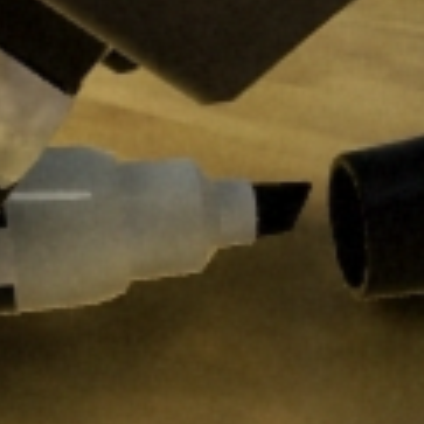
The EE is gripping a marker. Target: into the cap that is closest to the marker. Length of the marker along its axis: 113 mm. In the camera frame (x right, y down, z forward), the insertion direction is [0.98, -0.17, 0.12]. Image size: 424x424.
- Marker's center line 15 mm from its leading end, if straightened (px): [173, 218]
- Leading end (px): [311, 196]
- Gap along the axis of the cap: 2.8 mm
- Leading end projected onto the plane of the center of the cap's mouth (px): [336, 192]
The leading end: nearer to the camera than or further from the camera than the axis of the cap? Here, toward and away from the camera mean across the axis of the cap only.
Further
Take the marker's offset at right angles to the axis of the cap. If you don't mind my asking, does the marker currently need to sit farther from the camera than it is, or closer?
closer
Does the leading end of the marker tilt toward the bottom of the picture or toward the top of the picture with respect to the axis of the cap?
Down
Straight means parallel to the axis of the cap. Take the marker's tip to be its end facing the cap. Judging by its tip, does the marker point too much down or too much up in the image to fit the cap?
down
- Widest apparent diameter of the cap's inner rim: 124 px
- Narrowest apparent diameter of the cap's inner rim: 32 px
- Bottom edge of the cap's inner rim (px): [356, 289]
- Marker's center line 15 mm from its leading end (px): [172, 209]
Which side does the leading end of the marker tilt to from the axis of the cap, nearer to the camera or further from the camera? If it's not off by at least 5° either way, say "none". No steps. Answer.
none
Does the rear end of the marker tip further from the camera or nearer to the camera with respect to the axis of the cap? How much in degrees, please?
2.6° nearer
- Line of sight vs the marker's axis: 74.4°
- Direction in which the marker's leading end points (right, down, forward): [0.98, -0.11, 0.17]
